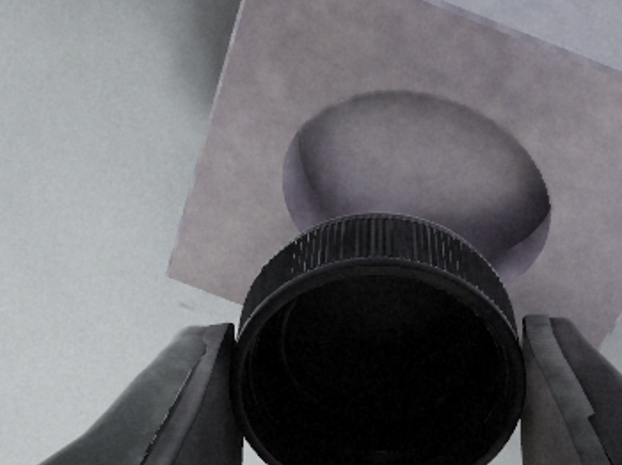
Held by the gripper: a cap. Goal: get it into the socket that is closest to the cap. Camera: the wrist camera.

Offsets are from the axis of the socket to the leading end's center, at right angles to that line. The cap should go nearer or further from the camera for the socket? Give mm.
Nearer, 1.6 mm.
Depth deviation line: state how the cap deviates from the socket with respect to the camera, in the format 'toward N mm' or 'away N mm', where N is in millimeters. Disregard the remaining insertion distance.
away 1.6 mm
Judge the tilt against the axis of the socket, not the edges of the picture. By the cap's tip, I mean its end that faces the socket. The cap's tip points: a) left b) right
a
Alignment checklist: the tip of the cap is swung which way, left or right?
left
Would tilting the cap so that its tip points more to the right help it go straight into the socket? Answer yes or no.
yes
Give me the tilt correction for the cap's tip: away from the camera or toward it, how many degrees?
Toward the camera, 15°
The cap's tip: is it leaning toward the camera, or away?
away
